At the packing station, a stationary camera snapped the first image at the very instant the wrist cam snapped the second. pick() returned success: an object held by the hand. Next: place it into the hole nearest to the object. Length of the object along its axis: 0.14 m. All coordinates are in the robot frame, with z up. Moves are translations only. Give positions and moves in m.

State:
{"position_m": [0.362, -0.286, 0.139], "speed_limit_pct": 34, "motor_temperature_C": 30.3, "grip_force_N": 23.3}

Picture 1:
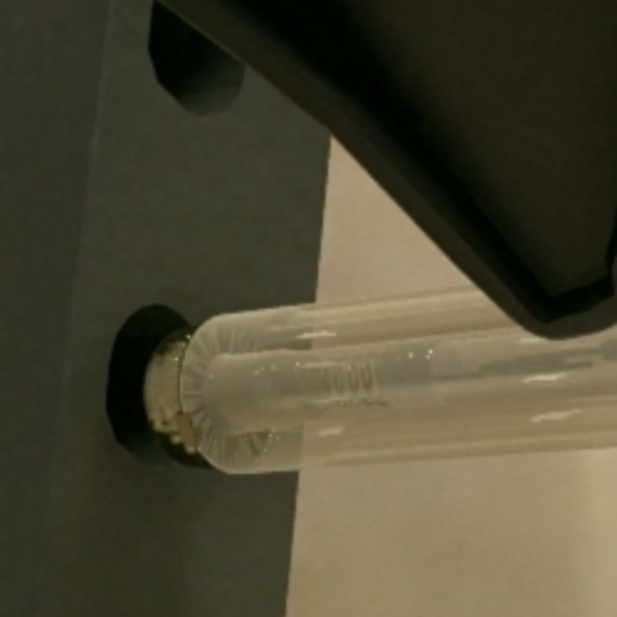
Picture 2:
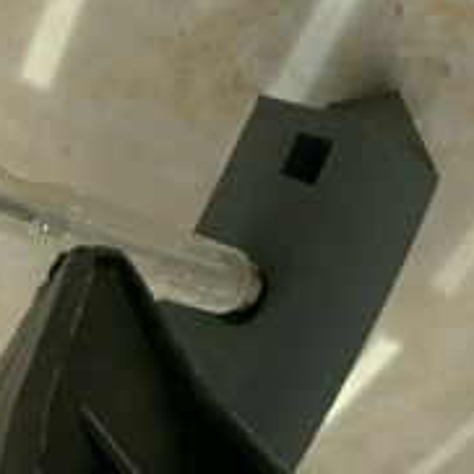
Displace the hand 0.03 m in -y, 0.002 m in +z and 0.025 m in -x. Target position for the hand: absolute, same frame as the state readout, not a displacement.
[0.337, -0.316, 0.141]
